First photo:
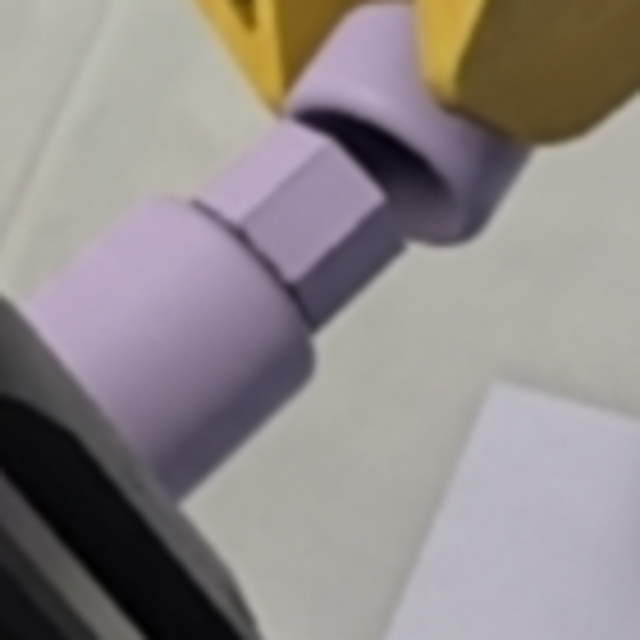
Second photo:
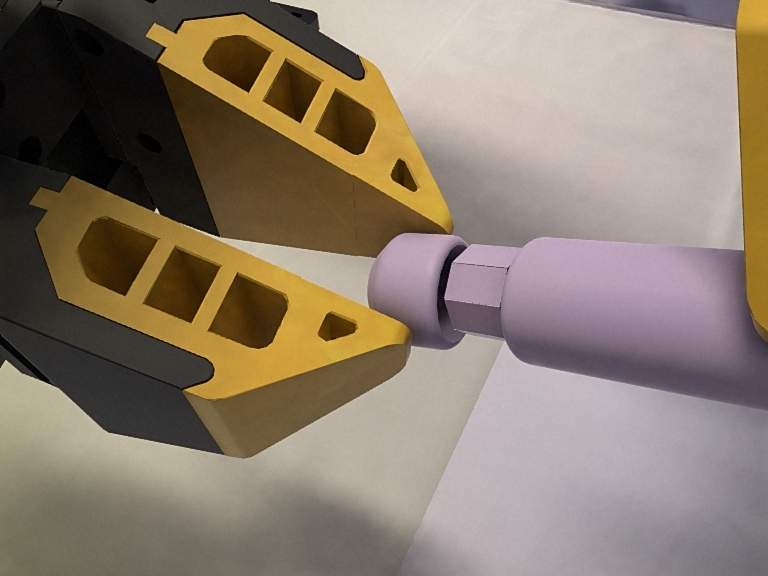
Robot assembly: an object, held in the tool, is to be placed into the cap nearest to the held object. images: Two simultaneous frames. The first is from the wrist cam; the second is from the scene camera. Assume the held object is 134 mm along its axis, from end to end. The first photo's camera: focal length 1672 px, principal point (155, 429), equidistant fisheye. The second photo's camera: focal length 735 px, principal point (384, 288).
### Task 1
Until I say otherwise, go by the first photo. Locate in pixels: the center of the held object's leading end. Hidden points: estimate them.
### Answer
(338, 192)
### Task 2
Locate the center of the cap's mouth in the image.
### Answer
(377, 177)
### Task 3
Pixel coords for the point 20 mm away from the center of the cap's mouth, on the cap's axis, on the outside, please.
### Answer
(258, 350)
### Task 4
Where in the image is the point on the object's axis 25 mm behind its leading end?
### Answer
(133, 377)
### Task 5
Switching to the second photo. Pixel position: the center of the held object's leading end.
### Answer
(472, 290)
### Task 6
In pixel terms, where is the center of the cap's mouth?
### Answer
(457, 293)
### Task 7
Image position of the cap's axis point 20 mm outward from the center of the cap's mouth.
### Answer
(564, 303)
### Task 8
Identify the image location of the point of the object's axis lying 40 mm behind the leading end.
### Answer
(699, 319)
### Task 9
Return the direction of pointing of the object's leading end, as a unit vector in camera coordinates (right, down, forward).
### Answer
[-0.74, -0.10, 0.66]
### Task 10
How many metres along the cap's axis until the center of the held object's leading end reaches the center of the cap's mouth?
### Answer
0.0037 m
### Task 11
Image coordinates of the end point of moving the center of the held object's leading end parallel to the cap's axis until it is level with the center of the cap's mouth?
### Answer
(453, 288)
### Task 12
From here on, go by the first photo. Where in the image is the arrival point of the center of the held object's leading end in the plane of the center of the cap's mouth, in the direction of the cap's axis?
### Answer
(359, 161)
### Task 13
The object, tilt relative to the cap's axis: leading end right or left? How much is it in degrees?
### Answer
right, 12°
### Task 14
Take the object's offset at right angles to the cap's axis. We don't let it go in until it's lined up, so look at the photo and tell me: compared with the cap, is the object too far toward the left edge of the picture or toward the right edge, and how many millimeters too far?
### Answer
Toward the left edge, 2.1 mm
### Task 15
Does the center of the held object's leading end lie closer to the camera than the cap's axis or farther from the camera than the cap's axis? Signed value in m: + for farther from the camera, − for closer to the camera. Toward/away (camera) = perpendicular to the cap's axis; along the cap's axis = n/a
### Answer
-0.0006
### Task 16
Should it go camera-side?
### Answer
No.
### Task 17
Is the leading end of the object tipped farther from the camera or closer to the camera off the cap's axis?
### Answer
closer
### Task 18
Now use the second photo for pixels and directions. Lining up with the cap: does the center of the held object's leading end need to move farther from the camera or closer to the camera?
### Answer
farther
